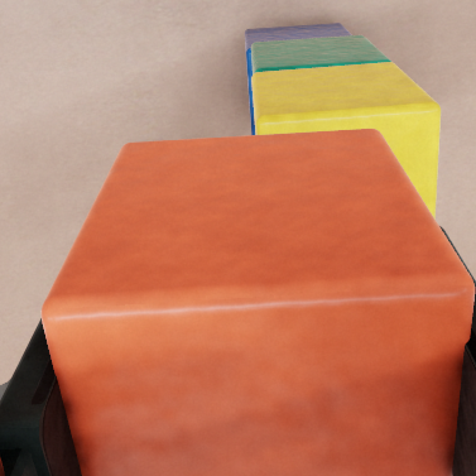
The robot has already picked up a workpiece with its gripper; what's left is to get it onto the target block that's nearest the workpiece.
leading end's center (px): (257, 245)
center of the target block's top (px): (350, 193)
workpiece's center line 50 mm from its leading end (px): (267, 448)
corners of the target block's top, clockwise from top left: (256, 119), (442, 105), (434, 258), (268, 271)
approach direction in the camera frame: [-0.04, -0.39, 0.92]
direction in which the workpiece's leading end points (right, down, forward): [-0.03, -0.40, 0.92]
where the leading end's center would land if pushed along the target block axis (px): (252, 165)

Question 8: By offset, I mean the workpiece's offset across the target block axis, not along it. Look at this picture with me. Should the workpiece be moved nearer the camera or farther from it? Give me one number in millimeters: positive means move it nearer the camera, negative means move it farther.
-16 mm

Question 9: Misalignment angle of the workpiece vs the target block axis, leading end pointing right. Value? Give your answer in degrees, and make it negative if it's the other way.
+0.7

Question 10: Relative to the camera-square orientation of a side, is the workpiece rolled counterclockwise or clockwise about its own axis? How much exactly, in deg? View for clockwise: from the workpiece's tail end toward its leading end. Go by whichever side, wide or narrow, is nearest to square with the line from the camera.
counterclockwise, 0.6°
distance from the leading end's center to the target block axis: 29 mm
